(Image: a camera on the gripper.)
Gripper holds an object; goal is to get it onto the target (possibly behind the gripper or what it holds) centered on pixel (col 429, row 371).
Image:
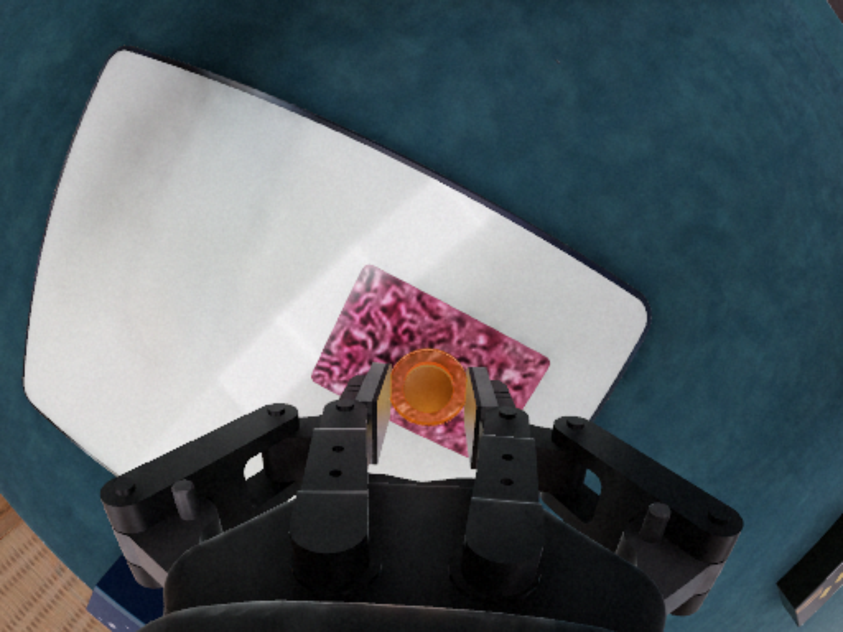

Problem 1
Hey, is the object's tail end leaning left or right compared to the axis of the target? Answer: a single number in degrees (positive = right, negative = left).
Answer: 0
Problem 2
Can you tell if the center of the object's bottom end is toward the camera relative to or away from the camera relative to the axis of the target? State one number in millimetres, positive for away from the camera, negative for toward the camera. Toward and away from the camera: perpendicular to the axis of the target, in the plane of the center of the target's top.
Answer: -0.4
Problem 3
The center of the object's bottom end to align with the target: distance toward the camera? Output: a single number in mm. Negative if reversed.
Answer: -0.4
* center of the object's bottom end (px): (428, 385)
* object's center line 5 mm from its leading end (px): (428, 389)
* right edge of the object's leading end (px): (467, 386)
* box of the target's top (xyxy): [308, 260, 553, 466]
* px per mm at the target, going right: 2.4
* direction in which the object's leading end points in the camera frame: [0.03, -0.17, 0.98]
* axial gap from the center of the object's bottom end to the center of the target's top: 17.2 mm
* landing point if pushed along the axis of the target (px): (428, 370)
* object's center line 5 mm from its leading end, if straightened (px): (428, 390)
